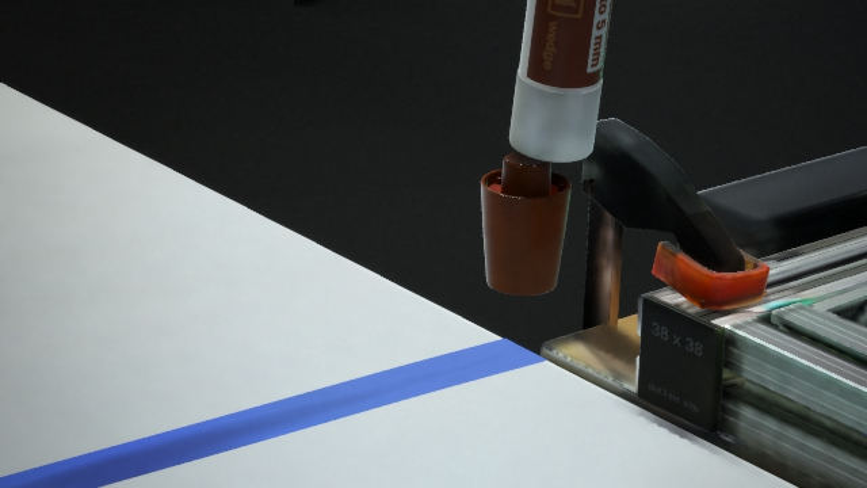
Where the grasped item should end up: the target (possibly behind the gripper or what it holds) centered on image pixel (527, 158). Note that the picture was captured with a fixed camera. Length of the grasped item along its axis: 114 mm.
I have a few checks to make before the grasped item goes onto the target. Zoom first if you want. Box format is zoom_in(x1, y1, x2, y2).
zoom_in(450, 0, 670, 220)
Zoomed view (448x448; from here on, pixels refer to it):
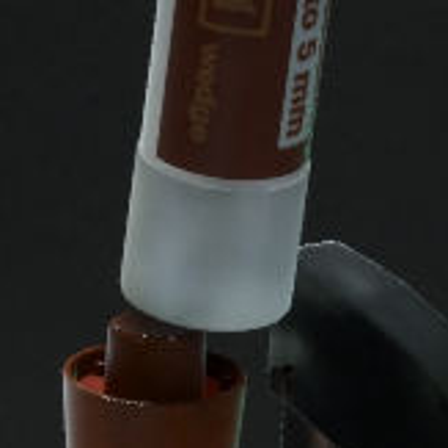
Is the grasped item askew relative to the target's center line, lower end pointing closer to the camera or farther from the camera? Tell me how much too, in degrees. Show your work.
If it were straight, the grasped item would be seen about 71° from end-on
It's seen about 65° from end-on
Its tail end leans 71 - 65 = 6° closer to the camera, so its lower end points farther from the camera
Answer: 6 degrees farther
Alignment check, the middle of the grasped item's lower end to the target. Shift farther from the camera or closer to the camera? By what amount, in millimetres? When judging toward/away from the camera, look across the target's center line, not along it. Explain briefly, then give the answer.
Lower end at (205, 294), target at (157, 322)
Gap along the axis ≈ 1.1 mm
Pushed straight on, it lands at (204, 305)
Its miss has a component of 19.6 px farther from the camera
Scale that way ≈ 3.24 px/mm
Offset = 19.6 / 3.24 = 6.0 mm
Answer: 6.0 mm closer
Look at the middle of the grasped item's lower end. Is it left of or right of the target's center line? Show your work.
Lower end at (205, 294), target at (157, 322)
Gap along the axis ≈ 1.1 mm
Pushed straight on, it lands at (204, 305)
Its miss has a component of 46.4 px right
Scale that way ≈ 9.72 px/mm
Offset = 46.4 / 9.72 = 4.8 mm
Answer: Right
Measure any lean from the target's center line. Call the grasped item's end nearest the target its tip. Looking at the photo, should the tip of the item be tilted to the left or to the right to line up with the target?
To the right.
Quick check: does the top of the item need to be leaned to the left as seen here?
Yes.
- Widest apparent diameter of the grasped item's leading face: 171 px
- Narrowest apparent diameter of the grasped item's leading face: 72 px
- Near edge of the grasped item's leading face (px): (203, 331)
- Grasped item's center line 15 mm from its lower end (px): (222, 161)
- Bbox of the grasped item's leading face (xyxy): [119, 257, 290, 332]
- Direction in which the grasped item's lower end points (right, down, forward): [-0.10, 0.89, 0.45]
